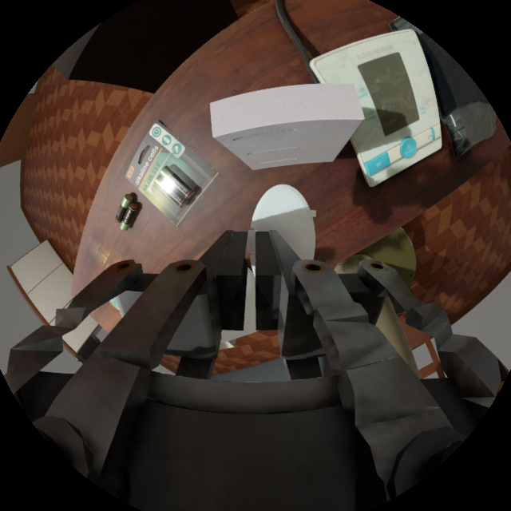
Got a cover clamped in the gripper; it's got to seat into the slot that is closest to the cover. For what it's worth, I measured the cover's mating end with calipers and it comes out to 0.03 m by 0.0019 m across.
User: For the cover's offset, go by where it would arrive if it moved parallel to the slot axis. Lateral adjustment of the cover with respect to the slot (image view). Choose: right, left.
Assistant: Left

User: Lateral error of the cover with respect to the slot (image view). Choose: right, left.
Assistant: Right

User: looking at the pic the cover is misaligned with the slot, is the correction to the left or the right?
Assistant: to the left

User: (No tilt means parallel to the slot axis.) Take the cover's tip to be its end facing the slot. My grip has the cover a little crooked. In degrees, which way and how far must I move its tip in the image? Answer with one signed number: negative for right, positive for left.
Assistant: 7.2°

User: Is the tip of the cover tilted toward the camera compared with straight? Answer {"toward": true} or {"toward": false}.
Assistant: {"toward": false}
